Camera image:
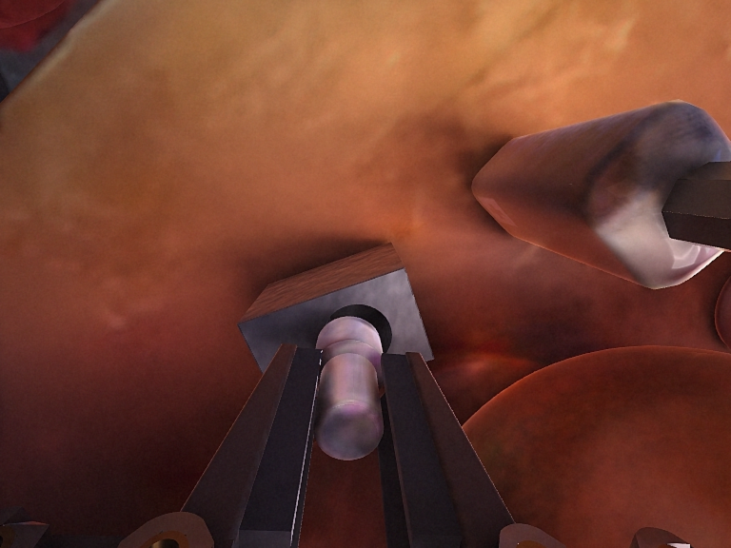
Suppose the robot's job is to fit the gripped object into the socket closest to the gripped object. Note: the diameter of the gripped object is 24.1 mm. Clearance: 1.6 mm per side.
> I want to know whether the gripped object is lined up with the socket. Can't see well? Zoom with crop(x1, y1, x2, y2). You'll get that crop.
crop(250, 270, 500, 520)
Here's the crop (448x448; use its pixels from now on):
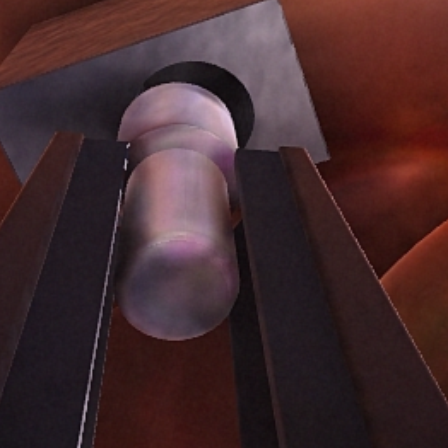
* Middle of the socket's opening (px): (192, 118)
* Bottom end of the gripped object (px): (177, 133)
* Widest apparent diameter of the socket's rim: 124 px
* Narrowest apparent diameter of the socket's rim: 111 px
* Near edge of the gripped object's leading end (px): (177, 80)
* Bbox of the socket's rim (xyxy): [130, 61, 254, 172]
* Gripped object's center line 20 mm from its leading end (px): (176, 186)
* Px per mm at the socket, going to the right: 4.5
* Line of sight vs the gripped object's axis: 28°
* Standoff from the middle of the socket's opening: 5 mm
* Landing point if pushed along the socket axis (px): (177, 121)
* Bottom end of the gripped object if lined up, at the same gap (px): (192, 130)
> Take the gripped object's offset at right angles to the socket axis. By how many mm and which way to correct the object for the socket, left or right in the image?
3 mm right
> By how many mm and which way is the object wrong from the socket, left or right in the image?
3 mm left
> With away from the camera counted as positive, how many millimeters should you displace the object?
-1 mm
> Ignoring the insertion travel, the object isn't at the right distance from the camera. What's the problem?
It's too far from the camera.
